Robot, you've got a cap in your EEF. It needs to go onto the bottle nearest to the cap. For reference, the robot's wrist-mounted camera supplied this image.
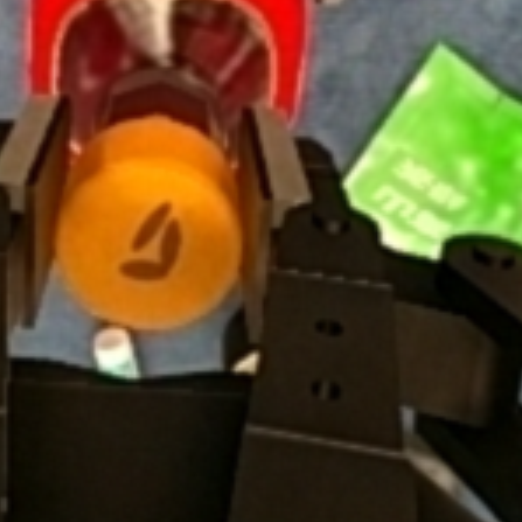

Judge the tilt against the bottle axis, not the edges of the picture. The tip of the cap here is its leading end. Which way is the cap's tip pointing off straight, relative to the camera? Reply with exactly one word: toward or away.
away
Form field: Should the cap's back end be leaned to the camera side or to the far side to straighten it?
The back end should be leaned 6° to the far side.
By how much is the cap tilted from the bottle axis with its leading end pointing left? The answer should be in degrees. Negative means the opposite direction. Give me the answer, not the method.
1
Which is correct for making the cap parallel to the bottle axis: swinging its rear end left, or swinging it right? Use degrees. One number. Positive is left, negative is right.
1
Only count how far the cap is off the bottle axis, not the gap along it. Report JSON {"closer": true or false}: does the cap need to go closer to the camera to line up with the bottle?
{"closer": true}
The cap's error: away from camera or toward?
Away from the camera.
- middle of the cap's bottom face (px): (151, 199)
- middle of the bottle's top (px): (155, 177)
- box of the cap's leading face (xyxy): [64, 118, 238, 277]
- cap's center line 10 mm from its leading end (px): (149, 225)
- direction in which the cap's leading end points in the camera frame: [0.02, -0.27, 0.96]
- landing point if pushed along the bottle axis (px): (152, 187)
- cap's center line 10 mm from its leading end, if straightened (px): (148, 231)
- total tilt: 6°
